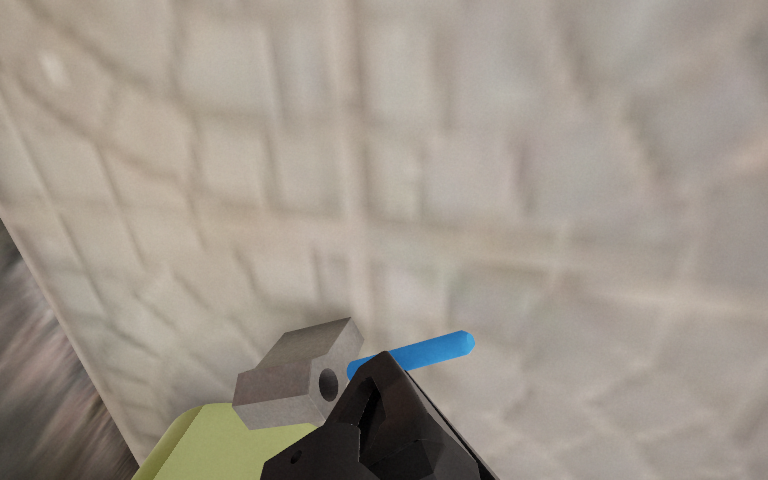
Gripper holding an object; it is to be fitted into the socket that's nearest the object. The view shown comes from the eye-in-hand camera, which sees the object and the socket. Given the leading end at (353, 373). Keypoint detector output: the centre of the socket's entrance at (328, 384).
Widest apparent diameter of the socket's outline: 33 px
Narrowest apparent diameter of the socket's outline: 19 px
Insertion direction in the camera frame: [-0.85, 0.27, 0.44]
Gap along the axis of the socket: 13.2 mm
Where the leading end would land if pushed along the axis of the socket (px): (327, 377)
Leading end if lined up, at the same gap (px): (354, 380)
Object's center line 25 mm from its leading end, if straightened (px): (407, 363)

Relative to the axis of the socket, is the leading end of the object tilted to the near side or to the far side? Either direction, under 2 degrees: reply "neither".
Far side

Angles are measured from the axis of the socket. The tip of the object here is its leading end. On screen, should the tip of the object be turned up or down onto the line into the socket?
up
